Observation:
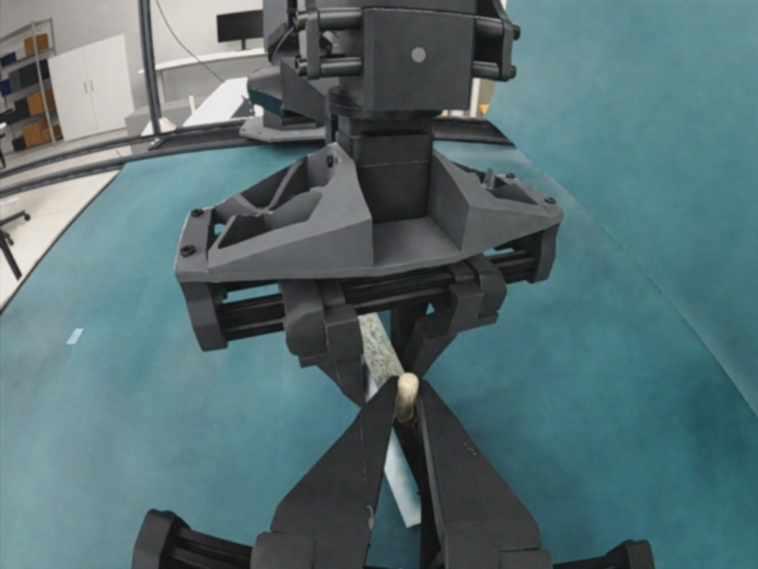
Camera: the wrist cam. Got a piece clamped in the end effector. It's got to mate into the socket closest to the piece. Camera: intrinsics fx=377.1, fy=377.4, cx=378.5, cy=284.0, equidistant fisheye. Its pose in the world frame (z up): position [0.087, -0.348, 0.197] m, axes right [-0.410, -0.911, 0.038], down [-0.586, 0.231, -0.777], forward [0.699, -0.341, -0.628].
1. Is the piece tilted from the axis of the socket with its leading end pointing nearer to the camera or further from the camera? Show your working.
If it were straight, the piece would be seen about 32° from end-on
It's seen about 37° from end-on
Its back end leans 37 - 32 = 5° further from the camera, so its leading end points nearer to the camera
Final answer: nearer
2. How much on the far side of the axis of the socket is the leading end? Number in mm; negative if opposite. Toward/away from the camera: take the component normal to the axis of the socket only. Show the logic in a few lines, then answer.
Leading end at [403, 416], socket at [408, 418]
Gap along the axis ≈ 1.5 mm
Pushed straight in, it lands at [402, 417]
Its miss has a component of 0.0 px further from the camera
Scale that way ≈ 1.93 px/mm
Offset = 0.0 / 1.93 = 0.0 mm
Final answer: 0.0
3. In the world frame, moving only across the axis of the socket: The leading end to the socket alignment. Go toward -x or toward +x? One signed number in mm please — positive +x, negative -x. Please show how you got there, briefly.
Move to the right ≈ 2.4 mm, along [-0.58, -0.81, 0.00]
Move further from the camera ≈ 0.0 mm, along [0.81, -0.58, 0.00]
x: 2.4 × -0.58 + 0.0 × 0.81 = -1.4 mm
Final answer: -1.4
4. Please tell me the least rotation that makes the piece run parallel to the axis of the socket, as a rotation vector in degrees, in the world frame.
[-3, -5, 0]
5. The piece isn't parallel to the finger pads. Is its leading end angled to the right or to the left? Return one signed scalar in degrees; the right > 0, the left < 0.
0
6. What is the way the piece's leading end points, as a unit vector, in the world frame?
[-0.08, 0.05, -1.00]
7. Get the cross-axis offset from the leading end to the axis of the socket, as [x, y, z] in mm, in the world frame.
[-1.4, -1.9, 0.0]
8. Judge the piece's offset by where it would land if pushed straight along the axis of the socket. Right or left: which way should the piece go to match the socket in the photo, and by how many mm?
Right, 2.4 mm
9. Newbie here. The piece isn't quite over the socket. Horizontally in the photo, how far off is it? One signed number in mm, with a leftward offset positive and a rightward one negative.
+2.4 mm
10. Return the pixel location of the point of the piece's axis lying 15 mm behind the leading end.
[406, 394]
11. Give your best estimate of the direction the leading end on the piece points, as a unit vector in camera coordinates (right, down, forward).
[-0.05, 0.83, 0.55]
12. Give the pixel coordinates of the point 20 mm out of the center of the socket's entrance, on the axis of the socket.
[413, 393]
